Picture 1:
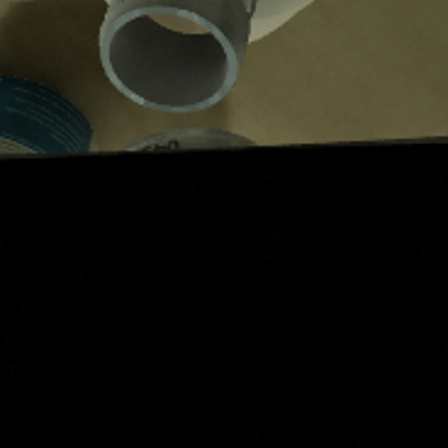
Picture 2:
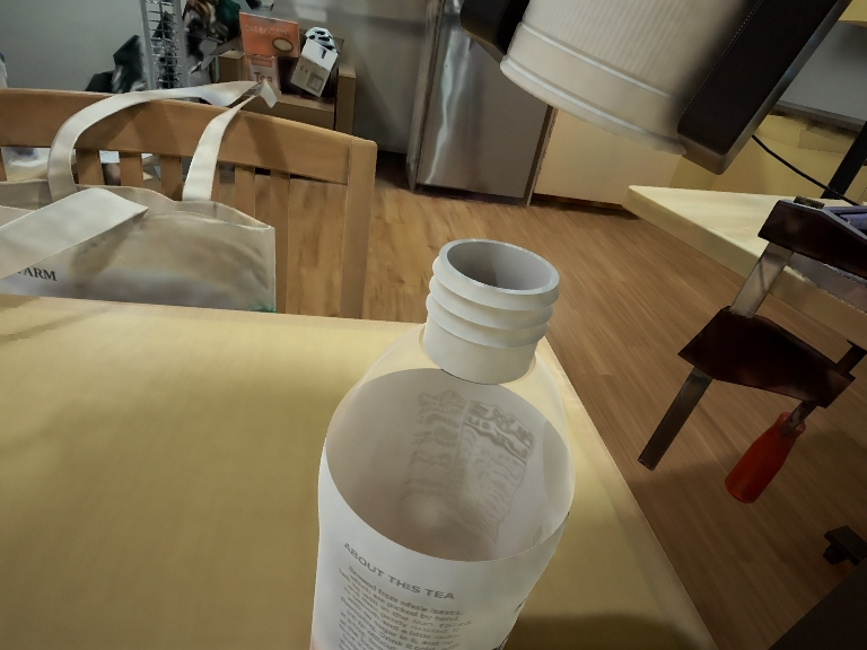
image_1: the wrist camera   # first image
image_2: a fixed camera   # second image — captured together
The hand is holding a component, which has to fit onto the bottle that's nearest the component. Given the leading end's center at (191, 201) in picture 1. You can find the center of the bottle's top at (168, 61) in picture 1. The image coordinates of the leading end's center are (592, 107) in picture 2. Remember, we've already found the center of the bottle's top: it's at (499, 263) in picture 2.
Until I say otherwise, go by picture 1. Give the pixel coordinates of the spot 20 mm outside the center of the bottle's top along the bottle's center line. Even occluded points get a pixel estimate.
(146, 137)
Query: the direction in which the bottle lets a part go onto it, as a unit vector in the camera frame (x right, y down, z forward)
[0.17, -0.56, 0.81]
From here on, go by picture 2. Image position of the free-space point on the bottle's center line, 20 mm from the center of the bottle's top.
(524, 165)
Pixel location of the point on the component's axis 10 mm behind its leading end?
(627, 40)
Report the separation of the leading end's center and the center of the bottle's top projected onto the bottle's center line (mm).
32.1 mm
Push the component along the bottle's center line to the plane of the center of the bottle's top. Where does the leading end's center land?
(537, 284)
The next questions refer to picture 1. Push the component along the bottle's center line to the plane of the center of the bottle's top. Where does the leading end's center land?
(221, 72)
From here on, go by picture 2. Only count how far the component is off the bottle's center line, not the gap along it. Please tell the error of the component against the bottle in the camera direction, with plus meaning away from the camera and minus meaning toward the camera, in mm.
-5.0 mm
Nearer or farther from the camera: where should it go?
farther
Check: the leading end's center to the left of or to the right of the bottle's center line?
right
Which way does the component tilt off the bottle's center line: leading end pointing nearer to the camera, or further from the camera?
further
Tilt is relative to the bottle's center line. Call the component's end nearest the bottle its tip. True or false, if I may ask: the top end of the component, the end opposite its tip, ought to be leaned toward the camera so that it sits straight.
False
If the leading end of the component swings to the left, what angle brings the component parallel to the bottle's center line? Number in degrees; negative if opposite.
-11
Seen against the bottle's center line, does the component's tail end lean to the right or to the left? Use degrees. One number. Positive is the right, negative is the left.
11
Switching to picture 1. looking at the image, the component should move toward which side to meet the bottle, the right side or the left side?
the left side
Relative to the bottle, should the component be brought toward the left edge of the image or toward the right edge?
It should be brought toward the left edge.
